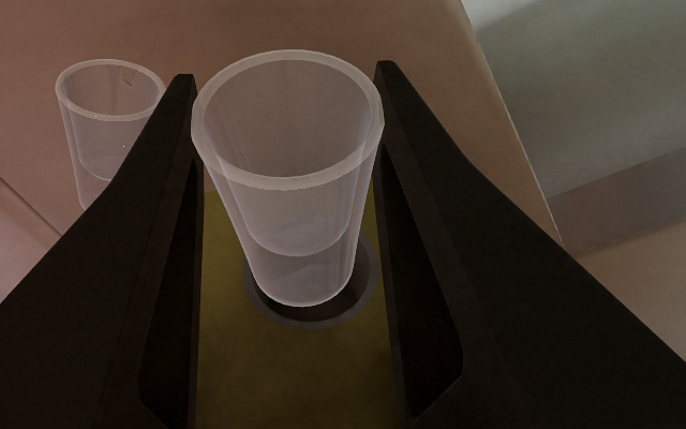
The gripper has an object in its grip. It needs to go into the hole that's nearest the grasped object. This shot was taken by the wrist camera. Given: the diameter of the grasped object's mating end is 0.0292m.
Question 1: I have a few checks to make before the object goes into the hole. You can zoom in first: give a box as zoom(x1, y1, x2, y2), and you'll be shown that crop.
zoom(100, 39, 490, 429)
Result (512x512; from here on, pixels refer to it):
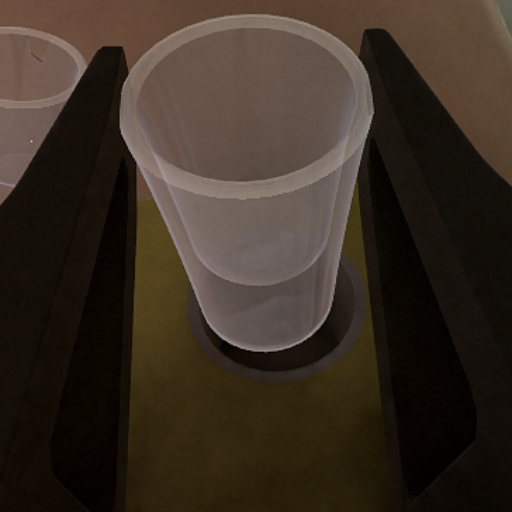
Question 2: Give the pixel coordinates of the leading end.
[267, 294]
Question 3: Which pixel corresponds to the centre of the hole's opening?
[277, 300]
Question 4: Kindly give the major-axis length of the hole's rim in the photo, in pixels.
156 px
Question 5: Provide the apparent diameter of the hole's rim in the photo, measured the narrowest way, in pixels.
134 px
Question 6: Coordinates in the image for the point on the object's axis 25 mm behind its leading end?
[258, 212]
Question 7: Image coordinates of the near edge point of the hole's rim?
[281, 371]
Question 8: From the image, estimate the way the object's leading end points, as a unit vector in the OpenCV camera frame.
[0.00, 0.59, 0.81]
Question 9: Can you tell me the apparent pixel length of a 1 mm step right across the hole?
5.2
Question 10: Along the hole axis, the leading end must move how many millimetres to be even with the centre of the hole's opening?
6.6 mm
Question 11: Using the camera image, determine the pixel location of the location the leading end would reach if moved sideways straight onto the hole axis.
[276, 281]
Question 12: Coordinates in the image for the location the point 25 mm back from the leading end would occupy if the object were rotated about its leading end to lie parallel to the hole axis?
[261, 213]
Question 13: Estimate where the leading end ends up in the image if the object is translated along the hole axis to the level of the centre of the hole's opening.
[268, 312]
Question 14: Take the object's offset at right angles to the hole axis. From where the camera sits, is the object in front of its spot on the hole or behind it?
in front
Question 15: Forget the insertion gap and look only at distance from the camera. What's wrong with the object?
Too close to the camera.
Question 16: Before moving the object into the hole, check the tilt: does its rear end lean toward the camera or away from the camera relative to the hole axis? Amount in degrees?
Away, 0.5 degrees
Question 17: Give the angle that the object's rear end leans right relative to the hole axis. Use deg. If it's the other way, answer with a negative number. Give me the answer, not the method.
-1.1
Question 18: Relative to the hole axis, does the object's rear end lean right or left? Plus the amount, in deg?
Left, 1.1 degrees
